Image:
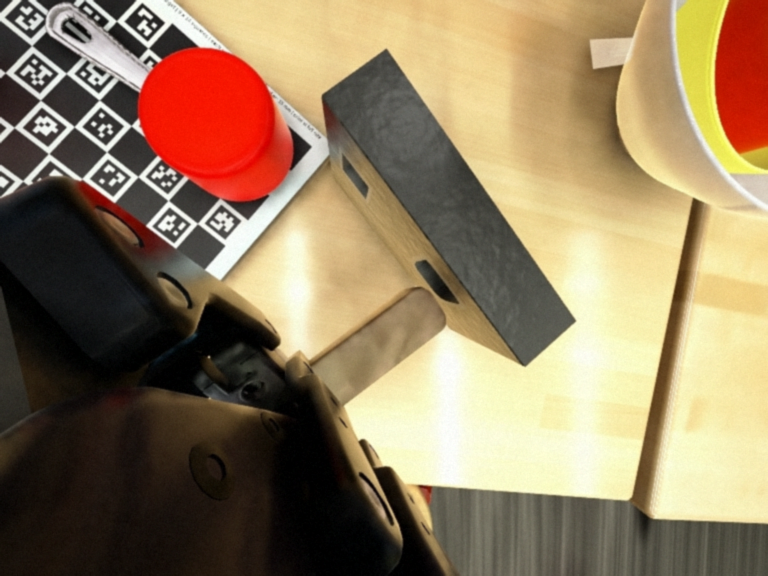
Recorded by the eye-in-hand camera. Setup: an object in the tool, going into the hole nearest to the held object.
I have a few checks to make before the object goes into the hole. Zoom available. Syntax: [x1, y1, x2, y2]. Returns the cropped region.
[290, 260, 490, 460]
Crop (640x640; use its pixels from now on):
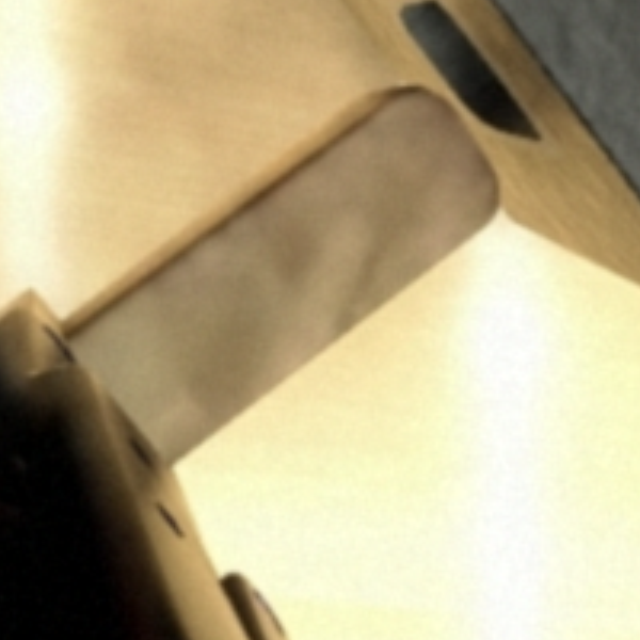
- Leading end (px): [437, 134]
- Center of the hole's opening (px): [461, 69]
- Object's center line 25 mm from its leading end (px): [324, 228]
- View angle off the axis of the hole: 76°
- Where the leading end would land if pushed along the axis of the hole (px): [478, 101]
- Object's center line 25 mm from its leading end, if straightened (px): [321, 231]
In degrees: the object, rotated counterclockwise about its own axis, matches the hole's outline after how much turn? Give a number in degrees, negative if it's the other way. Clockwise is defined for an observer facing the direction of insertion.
2
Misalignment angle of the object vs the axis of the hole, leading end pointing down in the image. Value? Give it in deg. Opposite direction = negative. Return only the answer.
1
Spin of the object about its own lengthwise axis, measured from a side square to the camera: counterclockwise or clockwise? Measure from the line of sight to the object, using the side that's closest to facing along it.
Clockwise
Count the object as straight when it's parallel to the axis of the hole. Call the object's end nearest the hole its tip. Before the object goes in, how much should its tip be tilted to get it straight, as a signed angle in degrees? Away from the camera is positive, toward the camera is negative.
-14°
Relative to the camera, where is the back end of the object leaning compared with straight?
Toward the camera
